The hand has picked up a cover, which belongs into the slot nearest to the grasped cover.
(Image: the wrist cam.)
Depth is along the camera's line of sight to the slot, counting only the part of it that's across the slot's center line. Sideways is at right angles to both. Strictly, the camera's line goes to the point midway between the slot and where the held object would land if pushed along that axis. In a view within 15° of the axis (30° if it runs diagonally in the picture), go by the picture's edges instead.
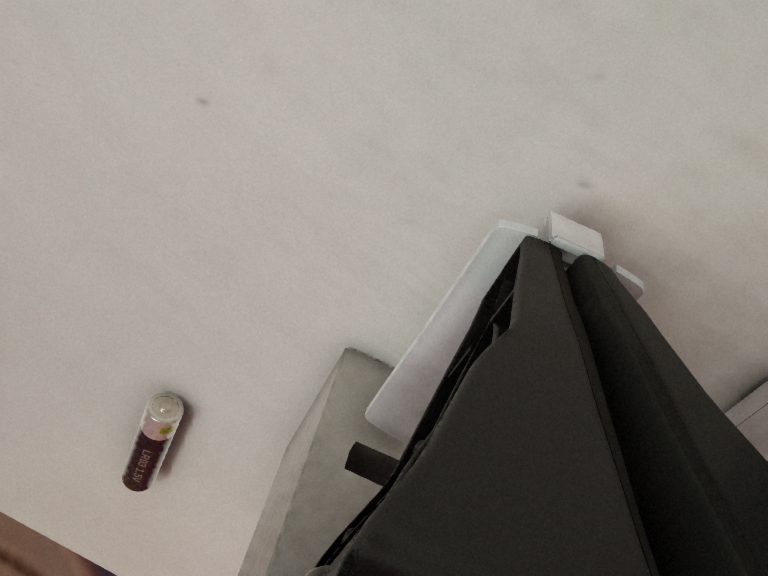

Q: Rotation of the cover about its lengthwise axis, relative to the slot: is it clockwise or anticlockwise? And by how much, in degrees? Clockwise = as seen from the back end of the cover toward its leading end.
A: Anticlockwise, 2 degrees
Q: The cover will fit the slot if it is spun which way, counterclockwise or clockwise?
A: clockwise
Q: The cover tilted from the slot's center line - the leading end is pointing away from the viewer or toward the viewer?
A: Away
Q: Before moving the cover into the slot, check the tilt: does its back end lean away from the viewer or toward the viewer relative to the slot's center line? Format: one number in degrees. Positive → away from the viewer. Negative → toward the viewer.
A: -3
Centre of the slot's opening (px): [409, 481]
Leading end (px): [415, 442]
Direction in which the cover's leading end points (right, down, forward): [-0.36, 0.61, 0.71]
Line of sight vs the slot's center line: 37 degrees
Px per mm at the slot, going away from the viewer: 3.7
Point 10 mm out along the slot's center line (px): [428, 459]
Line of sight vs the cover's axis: 37 degrees
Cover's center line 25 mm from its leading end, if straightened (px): [470, 374]
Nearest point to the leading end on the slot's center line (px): [435, 451]
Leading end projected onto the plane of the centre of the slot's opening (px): [390, 472]
